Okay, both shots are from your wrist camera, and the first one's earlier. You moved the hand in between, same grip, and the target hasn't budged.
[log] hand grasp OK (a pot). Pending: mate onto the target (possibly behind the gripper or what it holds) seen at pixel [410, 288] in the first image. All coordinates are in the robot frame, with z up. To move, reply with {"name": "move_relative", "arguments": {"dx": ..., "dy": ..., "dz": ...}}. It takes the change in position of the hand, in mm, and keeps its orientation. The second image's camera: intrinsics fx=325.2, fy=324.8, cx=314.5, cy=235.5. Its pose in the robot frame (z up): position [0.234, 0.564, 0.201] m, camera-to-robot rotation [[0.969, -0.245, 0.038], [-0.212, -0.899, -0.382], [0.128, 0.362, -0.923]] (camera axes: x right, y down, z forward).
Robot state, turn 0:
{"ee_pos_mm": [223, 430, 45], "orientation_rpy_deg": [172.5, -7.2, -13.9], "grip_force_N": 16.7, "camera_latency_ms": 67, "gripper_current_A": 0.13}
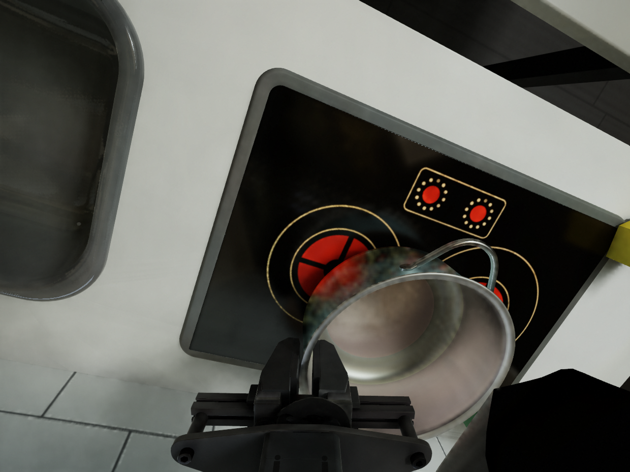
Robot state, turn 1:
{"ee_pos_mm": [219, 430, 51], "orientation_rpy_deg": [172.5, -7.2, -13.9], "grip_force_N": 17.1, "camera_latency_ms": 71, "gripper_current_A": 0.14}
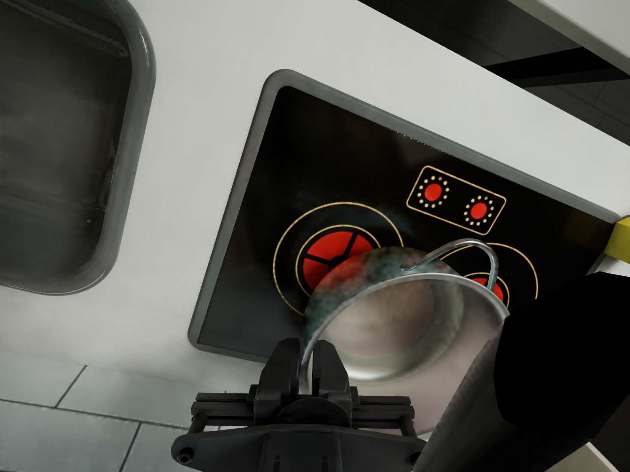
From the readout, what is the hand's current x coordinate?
219
